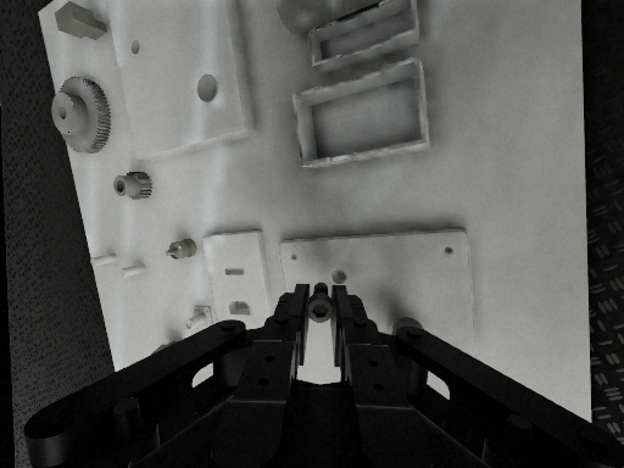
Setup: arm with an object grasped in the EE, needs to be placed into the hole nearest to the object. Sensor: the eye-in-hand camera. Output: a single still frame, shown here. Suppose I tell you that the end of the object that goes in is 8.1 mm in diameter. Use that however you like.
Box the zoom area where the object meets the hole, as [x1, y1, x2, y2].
[240, 220, 370, 350]
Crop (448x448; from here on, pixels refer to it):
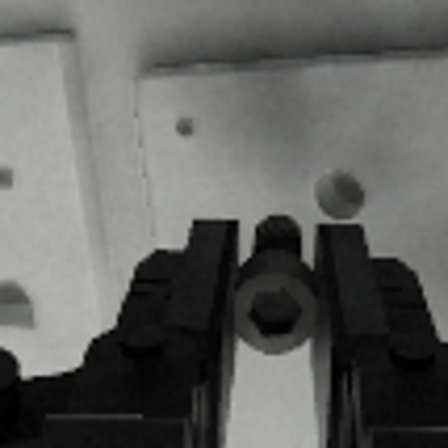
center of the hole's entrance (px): (338, 195)
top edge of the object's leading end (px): (278, 213)
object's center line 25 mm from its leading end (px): (274, 303)
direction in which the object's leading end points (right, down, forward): [0.05, -0.20, 0.98]
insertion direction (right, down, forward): [0.42, -0.16, 0.89]
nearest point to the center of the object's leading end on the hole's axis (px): (311, 217)
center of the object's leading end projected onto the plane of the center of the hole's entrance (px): (306, 213)

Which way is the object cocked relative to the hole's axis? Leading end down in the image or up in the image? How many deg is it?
up, 2°

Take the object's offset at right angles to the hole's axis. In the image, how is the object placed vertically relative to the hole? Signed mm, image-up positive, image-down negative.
-4 mm

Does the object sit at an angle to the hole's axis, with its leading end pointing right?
no
